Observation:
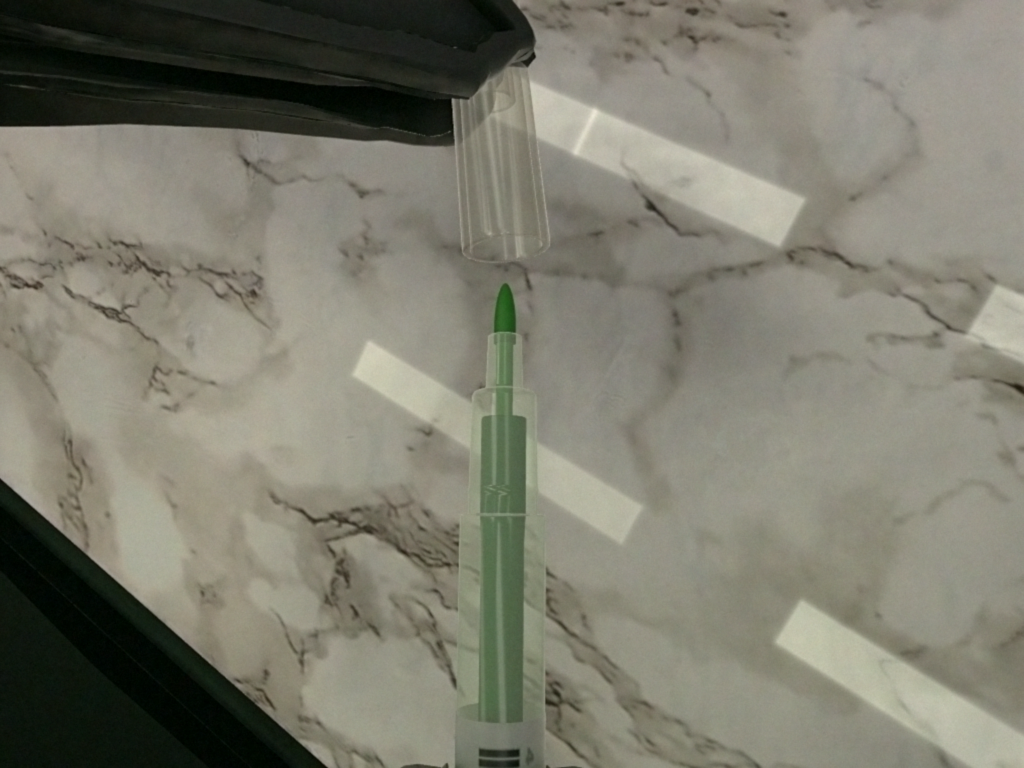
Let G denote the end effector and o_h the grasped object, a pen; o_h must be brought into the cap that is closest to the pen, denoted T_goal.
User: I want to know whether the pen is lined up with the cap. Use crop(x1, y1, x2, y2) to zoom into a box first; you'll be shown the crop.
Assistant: crop(350, 150, 700, 500)
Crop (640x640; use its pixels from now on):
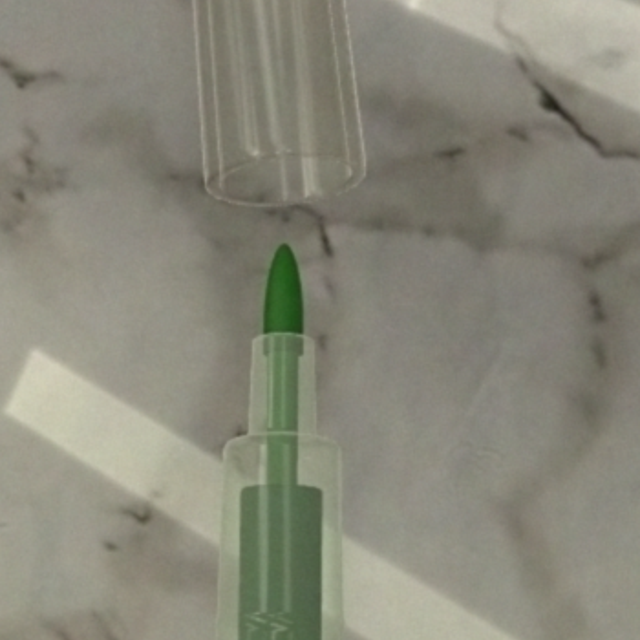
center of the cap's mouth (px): (286, 180)
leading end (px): (284, 243)
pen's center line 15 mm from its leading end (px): (281, 474)
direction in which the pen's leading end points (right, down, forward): [0.01, -0.99, 0.15]
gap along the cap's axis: 4 mm
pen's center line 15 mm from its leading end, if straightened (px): (307, 472)
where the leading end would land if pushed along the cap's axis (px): (278, 181)
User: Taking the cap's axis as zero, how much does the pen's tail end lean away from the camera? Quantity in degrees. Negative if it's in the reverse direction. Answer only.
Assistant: 0.5
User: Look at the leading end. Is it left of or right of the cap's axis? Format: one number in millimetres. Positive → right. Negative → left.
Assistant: 0
